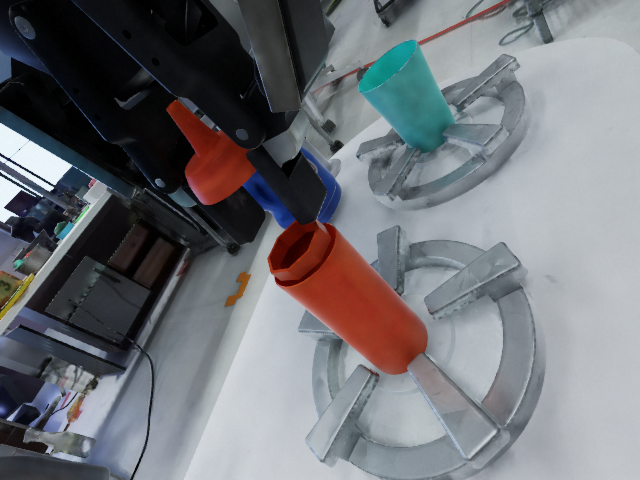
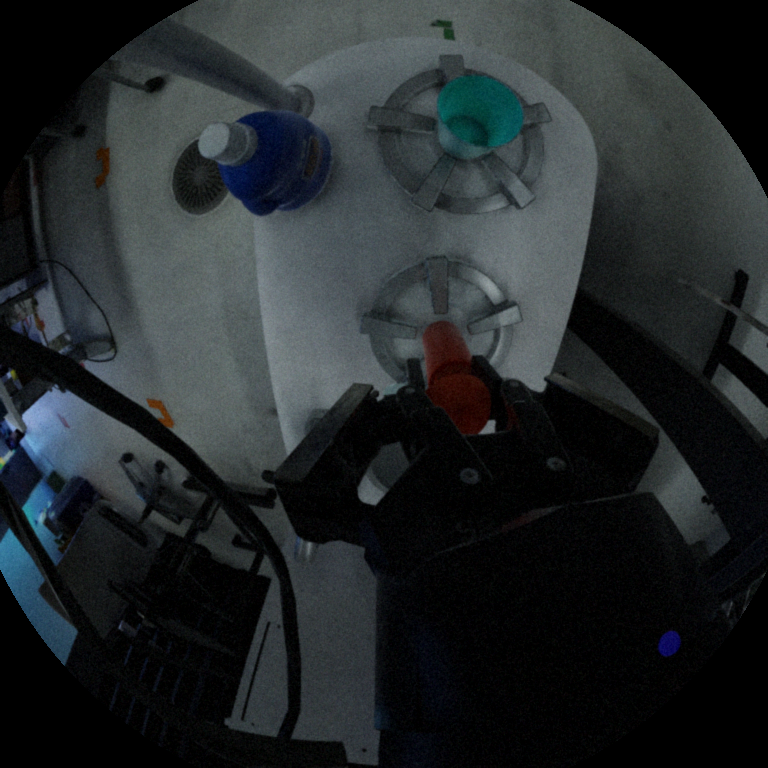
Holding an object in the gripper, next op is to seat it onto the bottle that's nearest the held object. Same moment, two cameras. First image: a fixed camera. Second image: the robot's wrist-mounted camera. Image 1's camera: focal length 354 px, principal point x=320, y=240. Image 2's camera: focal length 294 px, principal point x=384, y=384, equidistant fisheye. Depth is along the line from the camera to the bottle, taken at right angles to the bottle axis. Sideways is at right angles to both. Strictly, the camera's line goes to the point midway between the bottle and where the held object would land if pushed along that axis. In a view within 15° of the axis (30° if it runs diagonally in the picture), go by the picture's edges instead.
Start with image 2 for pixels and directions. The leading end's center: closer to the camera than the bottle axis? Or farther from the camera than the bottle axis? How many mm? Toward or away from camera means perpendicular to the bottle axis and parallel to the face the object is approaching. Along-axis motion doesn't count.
closer, 15.4 mm

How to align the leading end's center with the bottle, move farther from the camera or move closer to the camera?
farther

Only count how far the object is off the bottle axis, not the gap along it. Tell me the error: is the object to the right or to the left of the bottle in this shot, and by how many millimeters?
To the left, 1.9 millimeters

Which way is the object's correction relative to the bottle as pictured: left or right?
Right

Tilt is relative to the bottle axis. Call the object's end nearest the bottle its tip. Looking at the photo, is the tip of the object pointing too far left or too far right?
It's pointing too far left.
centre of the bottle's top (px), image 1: x=292, y=243
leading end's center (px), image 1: x=234, y=172
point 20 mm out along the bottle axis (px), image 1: x=256, y=214
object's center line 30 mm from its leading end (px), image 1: x=173, y=112
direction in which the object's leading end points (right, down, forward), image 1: [0.58, 0.58, 0.57]
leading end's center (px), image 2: x=455, y=403
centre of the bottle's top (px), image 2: x=456, y=390
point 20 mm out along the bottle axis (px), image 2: x=459, y=410
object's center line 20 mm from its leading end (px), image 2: x=463, y=430
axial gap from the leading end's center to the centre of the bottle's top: 33.3 mm
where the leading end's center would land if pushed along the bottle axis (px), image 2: x=449, y=369
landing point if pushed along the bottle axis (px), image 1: x=292, y=221
